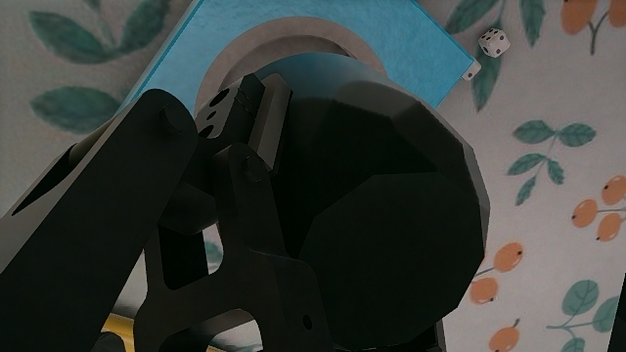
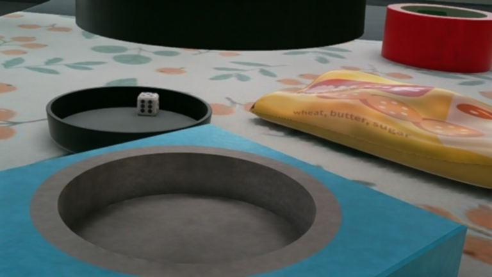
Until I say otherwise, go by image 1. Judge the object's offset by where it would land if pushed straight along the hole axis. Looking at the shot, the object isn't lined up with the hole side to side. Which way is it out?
Left
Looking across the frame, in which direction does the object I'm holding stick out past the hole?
To the left.
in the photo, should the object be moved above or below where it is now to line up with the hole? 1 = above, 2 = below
2
